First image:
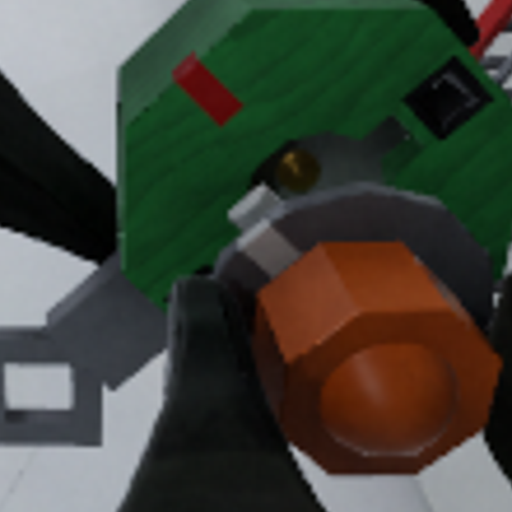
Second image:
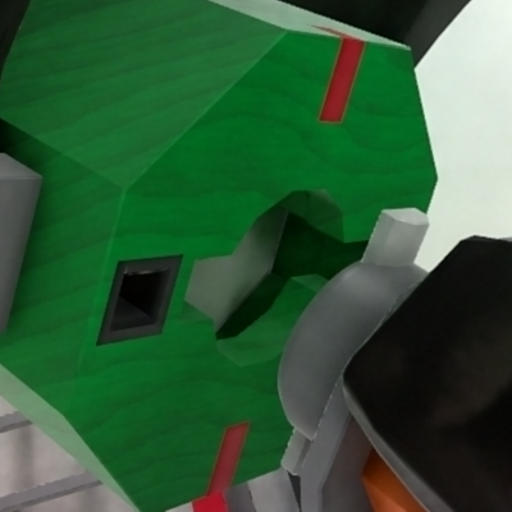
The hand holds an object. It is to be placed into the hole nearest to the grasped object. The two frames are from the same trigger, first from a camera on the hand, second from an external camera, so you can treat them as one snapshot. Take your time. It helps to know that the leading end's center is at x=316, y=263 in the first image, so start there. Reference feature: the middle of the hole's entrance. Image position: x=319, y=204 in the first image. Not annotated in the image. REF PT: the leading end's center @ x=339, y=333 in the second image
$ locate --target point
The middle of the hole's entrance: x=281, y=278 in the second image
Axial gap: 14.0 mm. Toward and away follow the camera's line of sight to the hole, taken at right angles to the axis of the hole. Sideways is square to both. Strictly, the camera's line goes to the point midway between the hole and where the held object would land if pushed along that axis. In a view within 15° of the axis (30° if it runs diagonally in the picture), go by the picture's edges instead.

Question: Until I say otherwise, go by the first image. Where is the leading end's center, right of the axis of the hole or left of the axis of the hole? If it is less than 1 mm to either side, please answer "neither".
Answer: Left
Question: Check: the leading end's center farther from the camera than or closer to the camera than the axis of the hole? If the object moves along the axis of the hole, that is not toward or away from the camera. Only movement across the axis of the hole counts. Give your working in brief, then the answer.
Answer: The first image: leading end at x=316, y=263, hole at x=319, y=204
The second image: leading end at x=339, y=333, hole at x=281, y=278
Let g be the gap along the axis, d the offset away from the first image's camera, and s the offset to the right in the first image
s ≈ -5.3 mm
In the first image it looks 7.5 mm out along the axis: 0.46 g + 0.89 d + 0.03 s = 7.5
In the second image it looks 9.3 mm out along the axis: 0.85 g + 0.09 d + 0.52 s = 9.3
Solving: g = 14.0 mm, d = 1.3 mm
Answer: Farther
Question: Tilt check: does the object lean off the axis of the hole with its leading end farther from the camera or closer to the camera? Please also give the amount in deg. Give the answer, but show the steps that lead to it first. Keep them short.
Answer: If it were straight, the object would be seen about 30° from end-on
It's seen about 35° from end-on
Its back end leans 35 - 30 = 5° farther from the camera, so its leading end points closer to the camera
Answer: Closer, 5°
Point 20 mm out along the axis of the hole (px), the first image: x=354, y=257
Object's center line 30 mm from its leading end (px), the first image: x=382, y=388
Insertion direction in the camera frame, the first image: [0.04, -0.37, 0.93]
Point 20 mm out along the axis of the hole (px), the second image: x=404, y=347
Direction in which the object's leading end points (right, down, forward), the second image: [-0.68, -0.42, 0.60]
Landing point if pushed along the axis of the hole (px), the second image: x=255, y=284
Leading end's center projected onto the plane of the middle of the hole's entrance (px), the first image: x=295, y=226
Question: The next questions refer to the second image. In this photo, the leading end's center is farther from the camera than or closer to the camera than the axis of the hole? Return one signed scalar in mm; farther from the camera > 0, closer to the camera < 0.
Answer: -4.9
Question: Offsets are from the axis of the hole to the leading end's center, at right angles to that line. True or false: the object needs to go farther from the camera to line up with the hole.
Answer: True
